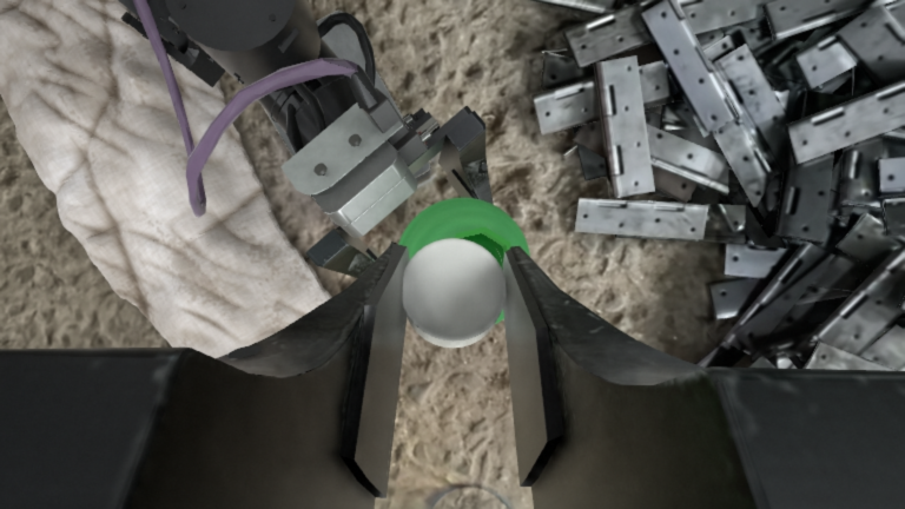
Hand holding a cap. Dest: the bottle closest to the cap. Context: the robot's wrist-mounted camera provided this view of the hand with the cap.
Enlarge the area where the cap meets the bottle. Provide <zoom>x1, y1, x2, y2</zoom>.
<zoom>370, 130, 650, 410</zoom>
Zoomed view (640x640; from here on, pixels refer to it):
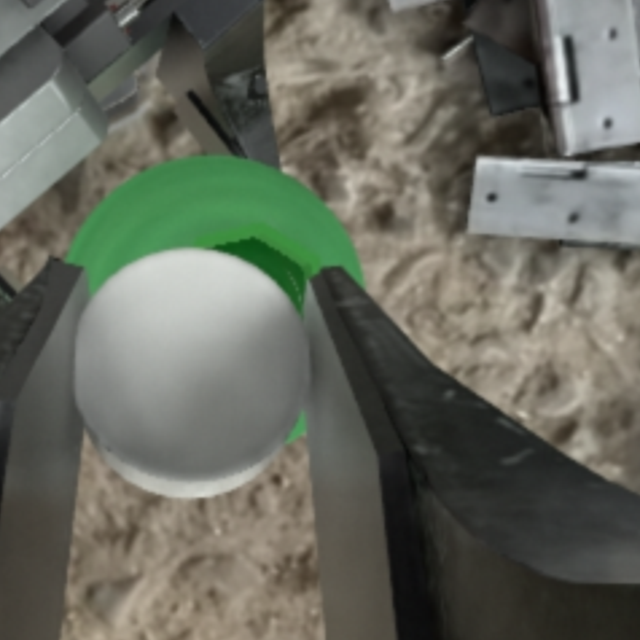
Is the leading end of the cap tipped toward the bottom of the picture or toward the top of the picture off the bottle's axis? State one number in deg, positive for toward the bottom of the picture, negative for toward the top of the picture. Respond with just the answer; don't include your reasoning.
17
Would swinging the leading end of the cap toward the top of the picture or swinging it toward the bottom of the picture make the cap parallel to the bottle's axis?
up
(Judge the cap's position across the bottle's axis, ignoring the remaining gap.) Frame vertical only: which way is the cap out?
Toward the bottom
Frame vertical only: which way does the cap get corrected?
Toward the top
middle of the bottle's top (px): [248, 307]
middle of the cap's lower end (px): [188, 388]
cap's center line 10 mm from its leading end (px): [190, 369]
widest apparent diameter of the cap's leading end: 221 px
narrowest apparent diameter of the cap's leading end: 214 px
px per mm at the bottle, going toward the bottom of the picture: 7.0
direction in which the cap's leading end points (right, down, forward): [-0.02, 0.32, 0.95]
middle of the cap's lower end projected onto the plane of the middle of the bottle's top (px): [187, 384]
